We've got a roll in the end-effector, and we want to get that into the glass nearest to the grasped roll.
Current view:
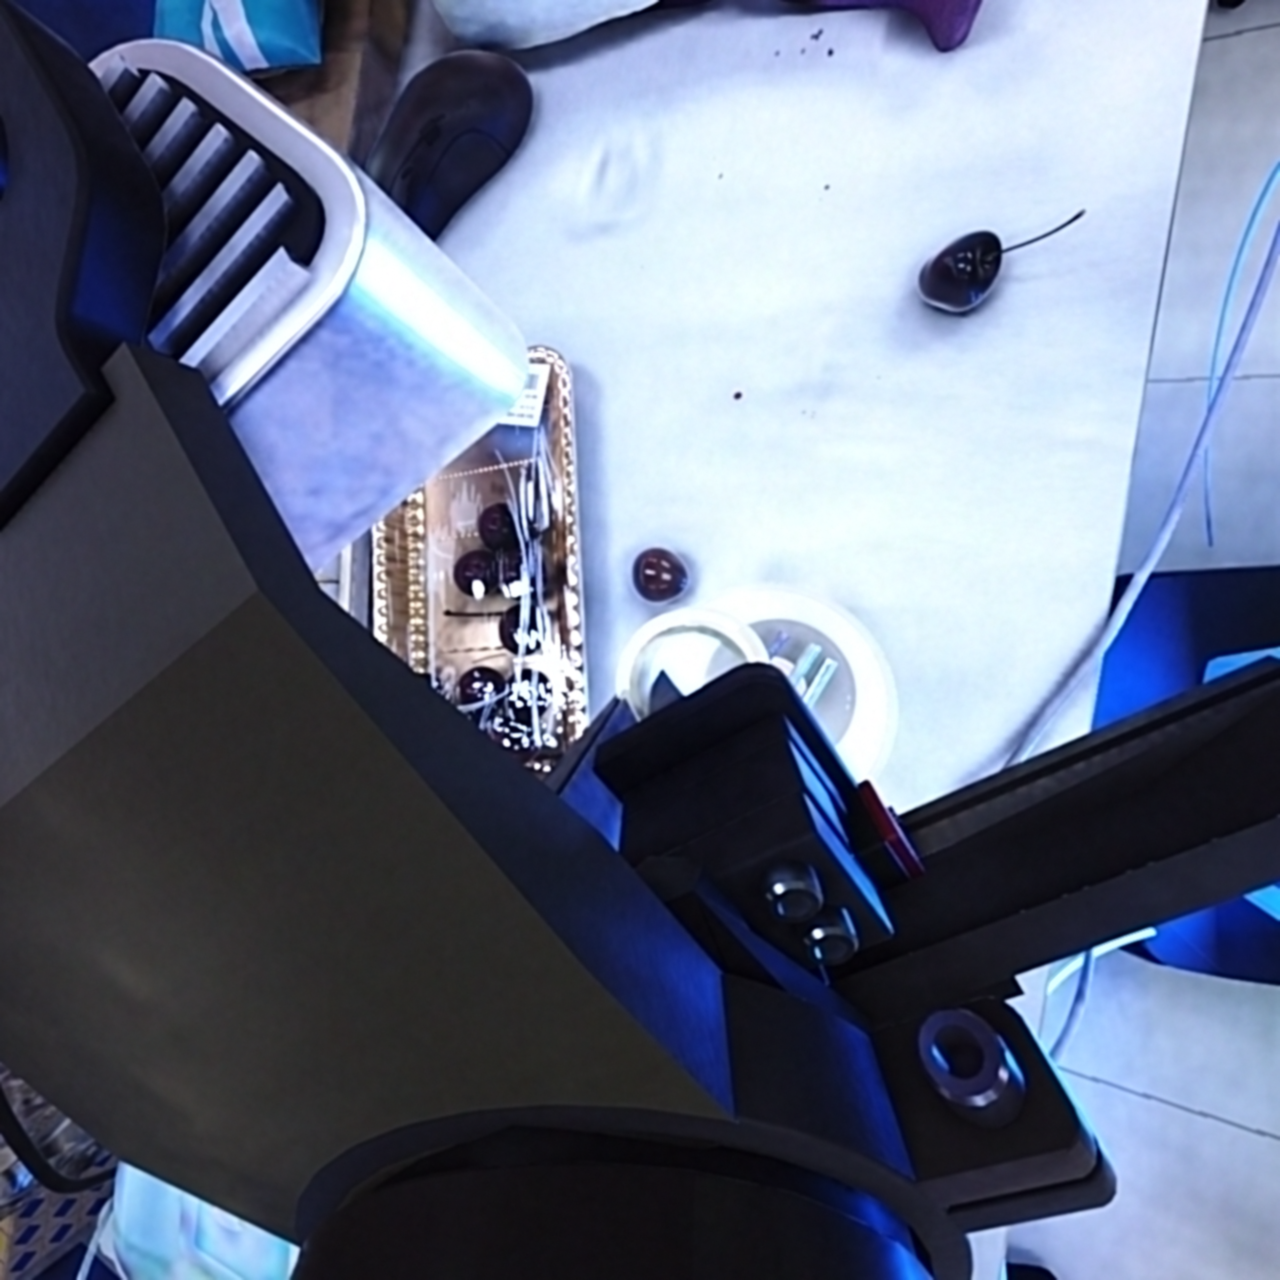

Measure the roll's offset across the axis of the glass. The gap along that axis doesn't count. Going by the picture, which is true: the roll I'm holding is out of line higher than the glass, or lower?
higher
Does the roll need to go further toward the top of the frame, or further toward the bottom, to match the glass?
Further toward the bottom
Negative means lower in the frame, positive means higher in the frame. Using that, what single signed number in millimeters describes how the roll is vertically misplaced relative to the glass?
+9.2 mm
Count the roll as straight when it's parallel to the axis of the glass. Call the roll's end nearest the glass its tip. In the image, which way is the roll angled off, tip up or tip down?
Tip up
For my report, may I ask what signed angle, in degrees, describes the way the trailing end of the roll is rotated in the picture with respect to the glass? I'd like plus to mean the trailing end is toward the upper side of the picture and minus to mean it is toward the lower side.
-10°
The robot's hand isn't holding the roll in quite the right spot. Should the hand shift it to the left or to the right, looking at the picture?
It should shift it to the right.
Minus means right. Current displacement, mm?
14.9 mm
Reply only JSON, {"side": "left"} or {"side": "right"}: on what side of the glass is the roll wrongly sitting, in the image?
{"side": "left"}
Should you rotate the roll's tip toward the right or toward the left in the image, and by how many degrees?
Toward the right, 5°
